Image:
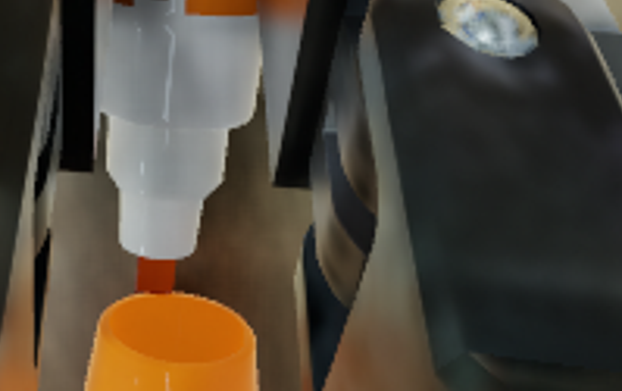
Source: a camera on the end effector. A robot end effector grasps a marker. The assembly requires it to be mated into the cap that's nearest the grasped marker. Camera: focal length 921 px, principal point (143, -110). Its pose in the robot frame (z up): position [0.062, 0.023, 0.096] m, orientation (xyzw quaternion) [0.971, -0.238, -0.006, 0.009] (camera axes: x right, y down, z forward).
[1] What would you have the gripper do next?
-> Move the marker 0.27 cm to the right and 0.19 cm nearer to the camera. Then push it straight in.
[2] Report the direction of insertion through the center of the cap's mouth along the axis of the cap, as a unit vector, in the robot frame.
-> [-0.54, -0.84, 0.00]
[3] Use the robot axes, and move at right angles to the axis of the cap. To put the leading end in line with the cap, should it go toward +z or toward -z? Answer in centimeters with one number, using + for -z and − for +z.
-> -0.20
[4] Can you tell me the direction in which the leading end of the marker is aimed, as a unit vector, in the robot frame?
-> [-0.54, -0.84, 0.01]
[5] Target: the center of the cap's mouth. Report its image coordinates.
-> (177, 327)
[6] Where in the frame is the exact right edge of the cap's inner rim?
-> (245, 335)
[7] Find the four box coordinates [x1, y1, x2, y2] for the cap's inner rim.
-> [110, 295, 245, 363]
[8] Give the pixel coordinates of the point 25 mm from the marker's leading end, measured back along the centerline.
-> (175, 45)
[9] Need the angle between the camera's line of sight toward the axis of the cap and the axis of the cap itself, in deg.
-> 63.6°
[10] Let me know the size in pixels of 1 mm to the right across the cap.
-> 10.6
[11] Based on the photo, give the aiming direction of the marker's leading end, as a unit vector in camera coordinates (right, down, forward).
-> [-0.09, 1.00, 0.02]
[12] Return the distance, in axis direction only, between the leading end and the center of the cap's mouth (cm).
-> 0.13 cm
